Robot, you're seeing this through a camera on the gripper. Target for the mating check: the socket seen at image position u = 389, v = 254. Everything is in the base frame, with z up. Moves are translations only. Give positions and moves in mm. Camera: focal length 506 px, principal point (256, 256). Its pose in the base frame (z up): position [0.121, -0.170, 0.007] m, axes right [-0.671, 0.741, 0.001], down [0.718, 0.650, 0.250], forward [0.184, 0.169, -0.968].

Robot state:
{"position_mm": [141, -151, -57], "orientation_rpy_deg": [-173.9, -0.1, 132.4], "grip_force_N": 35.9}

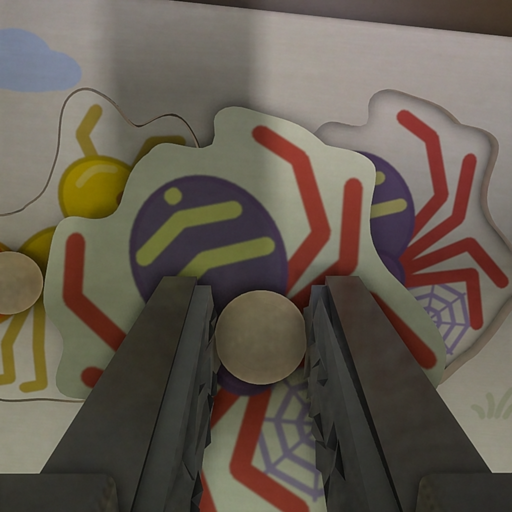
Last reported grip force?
35.9 N
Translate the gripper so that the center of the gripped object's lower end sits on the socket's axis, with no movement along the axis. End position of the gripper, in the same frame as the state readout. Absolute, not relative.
[120, -130, -57]
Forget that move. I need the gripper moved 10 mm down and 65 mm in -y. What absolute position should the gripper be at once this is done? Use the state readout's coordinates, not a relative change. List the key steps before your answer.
Now at [141, -151, -57]
Move by [0, -65, -10]
x: 141 + 0 = 141
y: -151 - 65 = -216
z: -57 - 10 = -67
=> [141, -216, -67]
